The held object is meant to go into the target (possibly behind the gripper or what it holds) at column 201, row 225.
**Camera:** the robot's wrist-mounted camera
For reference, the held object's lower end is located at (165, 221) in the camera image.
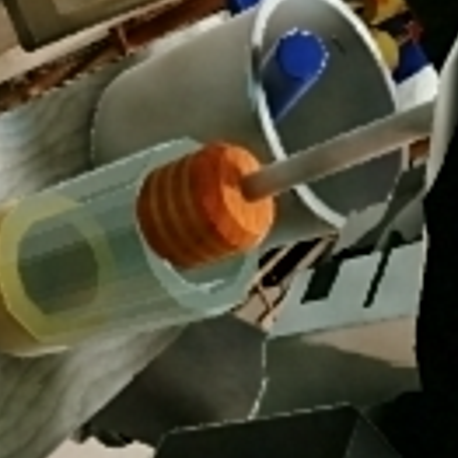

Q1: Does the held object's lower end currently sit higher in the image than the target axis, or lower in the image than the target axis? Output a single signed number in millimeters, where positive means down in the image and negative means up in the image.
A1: -3.5

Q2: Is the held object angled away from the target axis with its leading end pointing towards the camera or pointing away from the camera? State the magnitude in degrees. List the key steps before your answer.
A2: If it were straight, the held object would be seen about 46° from end-on
It's seen about 53° from end-on
Its rear end leans 53 - 46 = 7° away from the camera, so its leading end points towards the camera
Answer: towards, 7°

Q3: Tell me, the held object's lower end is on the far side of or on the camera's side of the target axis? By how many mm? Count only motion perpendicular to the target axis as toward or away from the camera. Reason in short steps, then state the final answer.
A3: Leading end at (165, 221), target at (201, 225)
Gap along the axis ≈ 1.6 mm
Pushed straight in, it lands at (160, 223)
Its miss has a component of 38.2 px towards the camera
Scale that way ≈ 2.66 px/mm
Offset = 38.2 / 2.66 = 14.4 mm
Answer: camera's side, 14.4 mm
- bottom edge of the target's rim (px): (222, 289)
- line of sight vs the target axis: 48°
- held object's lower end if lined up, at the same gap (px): (205, 224)
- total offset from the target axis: 14.8 mm
